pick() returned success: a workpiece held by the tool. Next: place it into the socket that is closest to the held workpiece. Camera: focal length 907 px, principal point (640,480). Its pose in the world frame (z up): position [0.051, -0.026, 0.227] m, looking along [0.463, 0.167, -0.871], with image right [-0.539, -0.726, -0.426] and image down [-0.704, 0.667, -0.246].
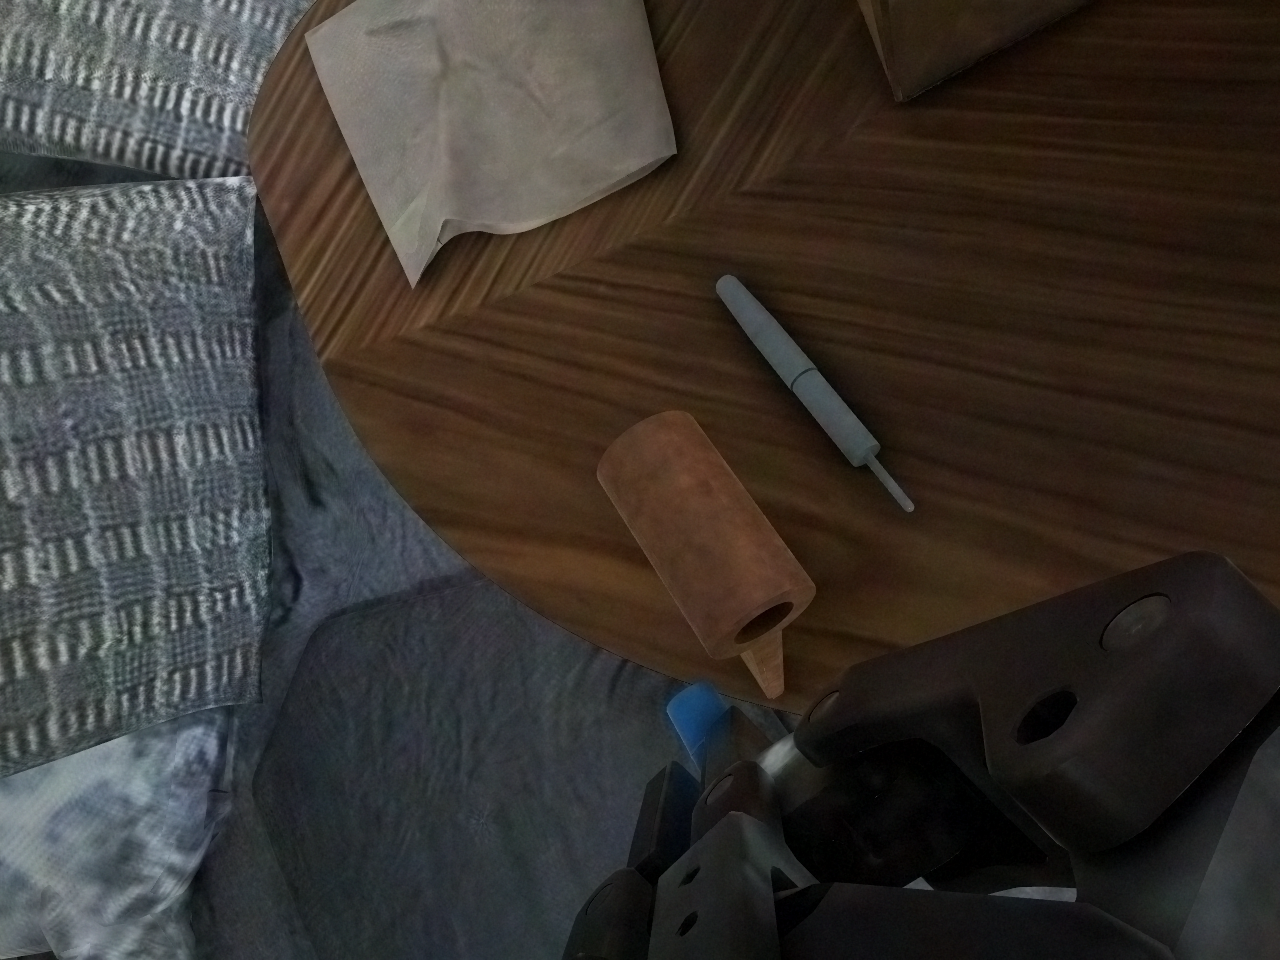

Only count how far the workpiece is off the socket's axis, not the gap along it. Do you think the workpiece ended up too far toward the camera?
No
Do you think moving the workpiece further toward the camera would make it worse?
No
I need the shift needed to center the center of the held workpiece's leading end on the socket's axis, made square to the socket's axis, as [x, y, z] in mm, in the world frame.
[-1.3, -21.0, 3.0]
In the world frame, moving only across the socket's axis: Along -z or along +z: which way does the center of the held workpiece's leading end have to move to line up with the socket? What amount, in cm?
0.30 cm +z
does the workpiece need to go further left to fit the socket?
no
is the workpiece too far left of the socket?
yes
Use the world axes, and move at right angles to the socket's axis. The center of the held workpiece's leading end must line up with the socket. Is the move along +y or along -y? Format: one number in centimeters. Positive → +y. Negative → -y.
-2.10
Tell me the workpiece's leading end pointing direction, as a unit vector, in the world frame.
[0.99, -0.03, -0.11]
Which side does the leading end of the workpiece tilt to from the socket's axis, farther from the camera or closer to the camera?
farther
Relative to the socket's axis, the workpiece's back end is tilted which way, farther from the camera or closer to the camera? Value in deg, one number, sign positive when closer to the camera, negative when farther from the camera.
6
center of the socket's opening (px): (764,623)
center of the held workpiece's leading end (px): (689,697)
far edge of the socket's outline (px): (767,631)
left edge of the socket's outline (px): (734,642)
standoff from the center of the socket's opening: 0.20 cm
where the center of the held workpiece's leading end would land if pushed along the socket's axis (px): (683,688)
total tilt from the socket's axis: 6°
